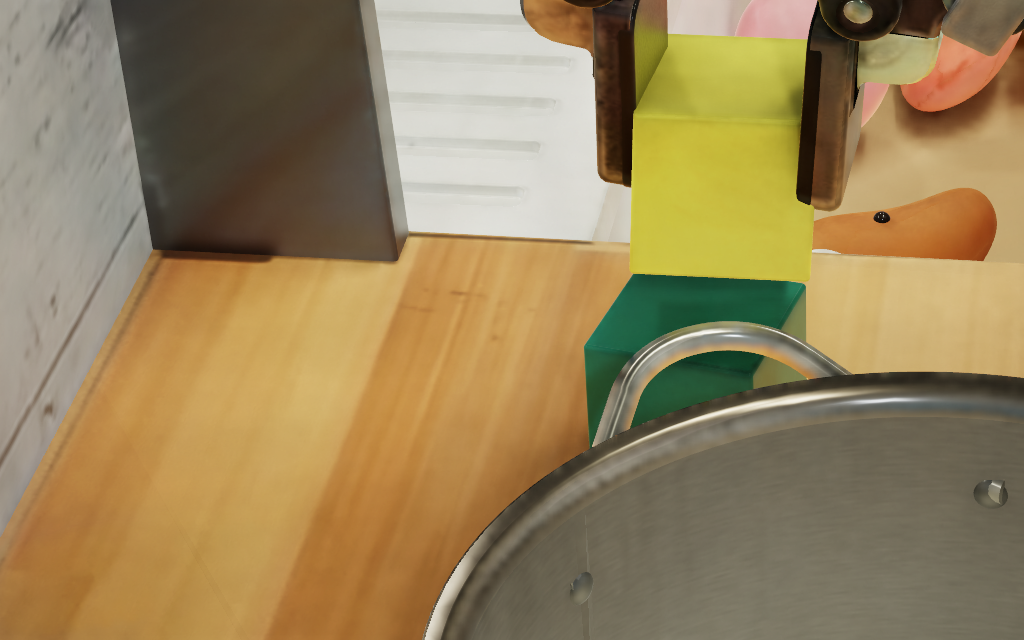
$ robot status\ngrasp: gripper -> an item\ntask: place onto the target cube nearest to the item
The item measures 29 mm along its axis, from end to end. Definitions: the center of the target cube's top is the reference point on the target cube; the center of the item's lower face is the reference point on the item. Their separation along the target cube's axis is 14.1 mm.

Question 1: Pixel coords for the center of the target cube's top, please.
[696, 313]
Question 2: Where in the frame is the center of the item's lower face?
[722, 233]
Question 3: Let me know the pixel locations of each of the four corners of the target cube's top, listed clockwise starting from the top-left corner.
[643, 255], [808, 281], [752, 375], [580, 345]
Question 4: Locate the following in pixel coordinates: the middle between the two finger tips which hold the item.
[729, 169]
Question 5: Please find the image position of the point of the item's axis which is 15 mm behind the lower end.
[725, 153]
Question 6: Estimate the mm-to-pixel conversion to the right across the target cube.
6.0
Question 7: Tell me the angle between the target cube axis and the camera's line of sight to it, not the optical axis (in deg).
57
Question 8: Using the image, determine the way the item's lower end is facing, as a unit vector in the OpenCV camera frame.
[0.00, 0.85, 0.53]
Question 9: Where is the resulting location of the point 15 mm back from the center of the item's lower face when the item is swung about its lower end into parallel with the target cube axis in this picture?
[720, 154]
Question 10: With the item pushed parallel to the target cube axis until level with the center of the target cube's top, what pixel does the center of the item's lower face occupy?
[724, 306]
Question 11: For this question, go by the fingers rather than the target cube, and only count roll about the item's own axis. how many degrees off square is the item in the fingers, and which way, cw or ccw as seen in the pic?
10° ccw
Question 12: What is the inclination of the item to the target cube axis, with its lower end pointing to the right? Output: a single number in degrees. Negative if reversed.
-3
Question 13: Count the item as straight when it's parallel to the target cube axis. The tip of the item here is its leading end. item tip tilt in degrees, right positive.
-3
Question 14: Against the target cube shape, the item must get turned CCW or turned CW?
CW
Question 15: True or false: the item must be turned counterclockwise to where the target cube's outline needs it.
False
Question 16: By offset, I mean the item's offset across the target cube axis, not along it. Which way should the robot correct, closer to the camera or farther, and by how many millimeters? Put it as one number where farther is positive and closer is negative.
-2 mm
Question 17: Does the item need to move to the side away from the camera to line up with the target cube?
No
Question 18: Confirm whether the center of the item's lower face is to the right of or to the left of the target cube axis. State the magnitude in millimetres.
5 mm right
